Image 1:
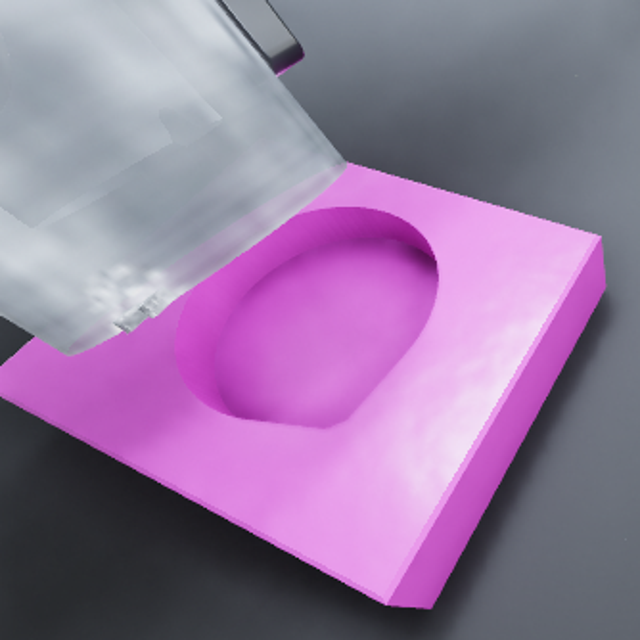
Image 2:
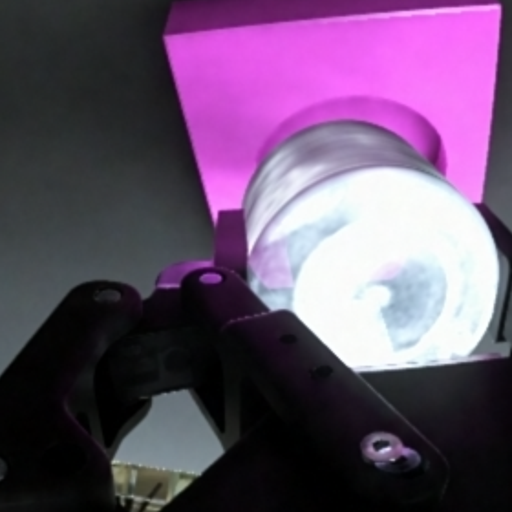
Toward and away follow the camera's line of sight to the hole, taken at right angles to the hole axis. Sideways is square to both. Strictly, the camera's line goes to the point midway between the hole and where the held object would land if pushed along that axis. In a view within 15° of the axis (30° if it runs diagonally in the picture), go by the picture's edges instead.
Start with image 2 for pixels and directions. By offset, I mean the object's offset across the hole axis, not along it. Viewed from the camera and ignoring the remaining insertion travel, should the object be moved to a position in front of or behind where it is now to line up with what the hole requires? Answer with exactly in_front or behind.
behind
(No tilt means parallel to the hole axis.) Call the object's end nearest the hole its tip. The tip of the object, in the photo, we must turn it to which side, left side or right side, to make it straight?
right
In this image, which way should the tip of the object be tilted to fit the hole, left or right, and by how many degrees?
Right, 7 degrees
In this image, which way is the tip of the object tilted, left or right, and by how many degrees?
Left, 7 degrees
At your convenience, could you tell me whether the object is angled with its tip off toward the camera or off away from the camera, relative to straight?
Away
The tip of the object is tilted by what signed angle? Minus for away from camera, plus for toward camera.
-27°
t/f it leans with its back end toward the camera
true
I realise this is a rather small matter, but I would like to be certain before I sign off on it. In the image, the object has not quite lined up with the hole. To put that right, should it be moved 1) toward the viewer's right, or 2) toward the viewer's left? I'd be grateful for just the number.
1
